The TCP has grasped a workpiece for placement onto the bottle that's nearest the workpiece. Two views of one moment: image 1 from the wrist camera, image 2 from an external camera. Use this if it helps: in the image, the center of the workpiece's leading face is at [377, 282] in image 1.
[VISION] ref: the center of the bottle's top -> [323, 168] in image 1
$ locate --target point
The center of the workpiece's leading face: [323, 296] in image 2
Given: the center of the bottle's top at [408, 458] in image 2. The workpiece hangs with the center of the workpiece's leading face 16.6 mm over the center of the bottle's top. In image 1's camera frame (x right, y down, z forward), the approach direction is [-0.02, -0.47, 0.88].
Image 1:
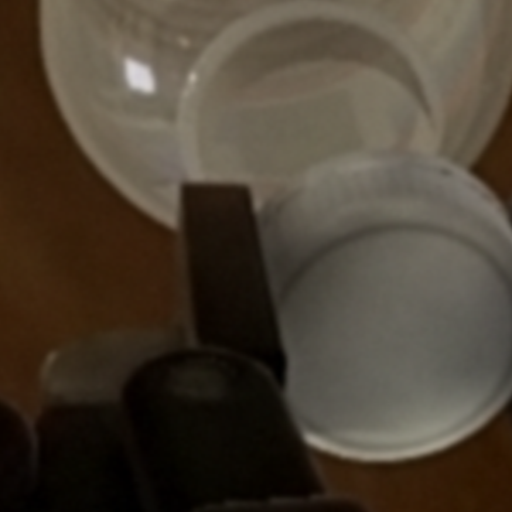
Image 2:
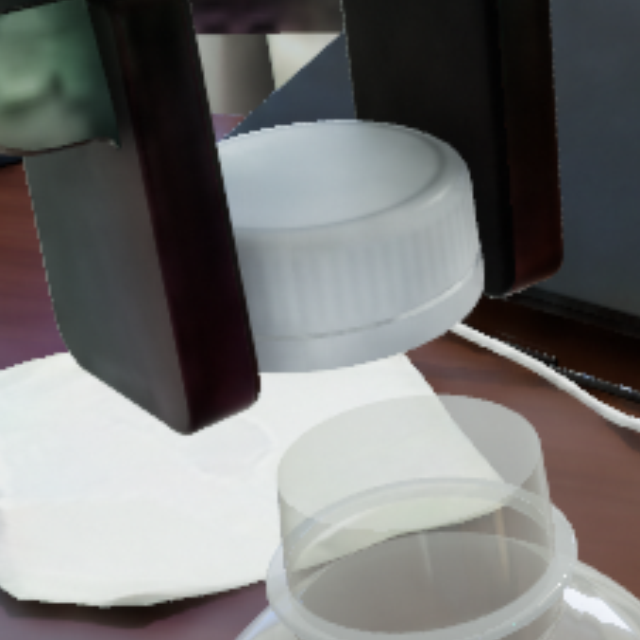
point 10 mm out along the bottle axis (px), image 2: [396, 361]
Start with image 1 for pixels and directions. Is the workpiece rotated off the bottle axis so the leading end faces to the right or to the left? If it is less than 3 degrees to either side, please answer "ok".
ok
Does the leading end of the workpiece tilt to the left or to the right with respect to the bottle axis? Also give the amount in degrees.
left, 1 degree
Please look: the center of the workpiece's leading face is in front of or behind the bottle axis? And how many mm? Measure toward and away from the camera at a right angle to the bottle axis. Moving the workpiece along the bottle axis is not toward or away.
behind, 5.4 mm
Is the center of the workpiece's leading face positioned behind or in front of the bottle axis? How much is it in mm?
behind, 5.4 mm
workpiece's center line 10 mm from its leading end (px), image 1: [392, 331]
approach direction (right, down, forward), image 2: [0.07, 0.90, 0.43]
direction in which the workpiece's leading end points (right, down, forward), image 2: [0.05, 0.89, 0.45]
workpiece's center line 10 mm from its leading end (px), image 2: [308, 192]
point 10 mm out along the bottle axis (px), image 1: [334, 210]
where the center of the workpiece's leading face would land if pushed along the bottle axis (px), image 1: [355, 206]
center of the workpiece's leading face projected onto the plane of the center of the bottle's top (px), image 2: [346, 458]
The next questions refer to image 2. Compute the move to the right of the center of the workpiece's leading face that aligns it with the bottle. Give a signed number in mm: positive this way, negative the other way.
5.6
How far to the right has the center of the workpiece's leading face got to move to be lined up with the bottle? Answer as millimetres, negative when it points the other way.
5.6
